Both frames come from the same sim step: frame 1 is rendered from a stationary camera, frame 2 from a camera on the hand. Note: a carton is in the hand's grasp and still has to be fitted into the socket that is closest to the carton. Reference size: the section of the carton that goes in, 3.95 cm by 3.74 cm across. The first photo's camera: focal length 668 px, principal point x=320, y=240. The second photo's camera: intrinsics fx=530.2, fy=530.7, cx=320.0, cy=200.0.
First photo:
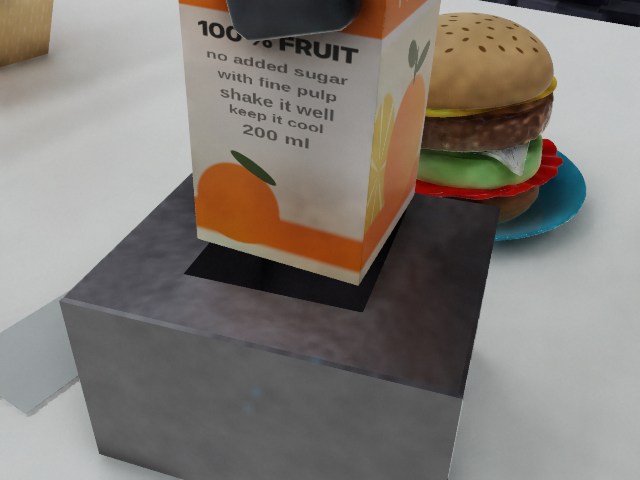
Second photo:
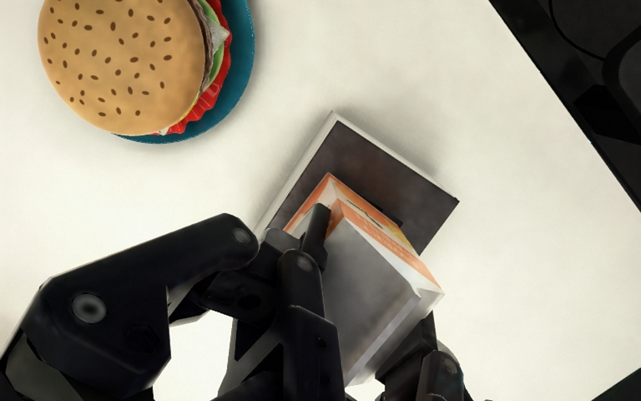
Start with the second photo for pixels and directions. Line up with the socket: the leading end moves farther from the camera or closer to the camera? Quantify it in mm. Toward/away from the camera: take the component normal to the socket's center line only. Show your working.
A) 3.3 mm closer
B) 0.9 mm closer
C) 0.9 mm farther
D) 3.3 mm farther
The second photo: leading end at x=337, y=231, socket at x=342, y=233
The first photo: leading end at x=312, y=215, socket at x=303, y=239
Let g be the gap along the axis, d the offset away from the second photo's camera, and s the offset to the right in the second photo
s ≈ -1.9 mm
In the second photo it looks -1.7 mm out along the axis: 0.32 g + 0.95 d + 0.01 s = -1.7
In the first photo it looks 5.5 mm out along the axis: 0.83 g - 0.25 d - 0.5 s = 5.5
Solving: g = 4.5 mm, d = -3.3 mm
Answer: D

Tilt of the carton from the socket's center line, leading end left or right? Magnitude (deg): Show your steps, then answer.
Leading end at x=337, y=231
50 mm back along its center line: x=349, y=271
If it were straight, that would be at x=346, y=275
The difference has a component of 4.0 px right
At about 2.86 px/mm, that's 4.0 / 2.86 = 1.4 mm
Its tail end leans asin(1.4 / 50) = 2° that way, so its leading end points left
Answer: 2° left

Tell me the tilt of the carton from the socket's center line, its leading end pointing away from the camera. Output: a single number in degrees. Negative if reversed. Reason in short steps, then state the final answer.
Leading end at x=337, y=231
50 mm back along its center line: x=349, y=271
If it were straight, that would be at x=346, y=275
The difference has a component of 3.7 px closer to the camera
At about 2.65 px/mm, that's 3.7 / 2.65 = 1.4 mm
Its tail end leans asin(1.4 / 50) = 2° that way, so its leading end points farther from the camera
Answer: +2

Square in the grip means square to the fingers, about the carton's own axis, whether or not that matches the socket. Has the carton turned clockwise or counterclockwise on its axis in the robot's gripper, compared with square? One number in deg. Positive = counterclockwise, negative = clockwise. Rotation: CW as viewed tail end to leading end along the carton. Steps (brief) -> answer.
Across its leading end, its midline runs from x=311, y=262 to x=363, y=198
Square in the fingers, that would run from x=312, y=263 to x=362, y=198
So it's rolled about 1° clockwise
Answer: -1

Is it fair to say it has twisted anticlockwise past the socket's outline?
No
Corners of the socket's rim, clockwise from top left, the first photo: x=258, y=183, x=406, y=209, x=363, y=313, x=183, y=273
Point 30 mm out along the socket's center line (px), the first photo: x=303, y=116
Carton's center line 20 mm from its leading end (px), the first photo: x=316, y=135
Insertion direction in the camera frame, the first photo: [-0.01, 0.83, 0.56]
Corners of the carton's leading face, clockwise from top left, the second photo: x=328, y=171, x=397, y=224, x=345, y=287, x=276, y=237
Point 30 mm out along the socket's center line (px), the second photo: x=347, y=257
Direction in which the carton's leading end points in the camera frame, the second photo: [-0.06, -0.22, 0.97]
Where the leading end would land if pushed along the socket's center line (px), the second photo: x=336, y=228
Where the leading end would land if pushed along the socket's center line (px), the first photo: x=312, y=232
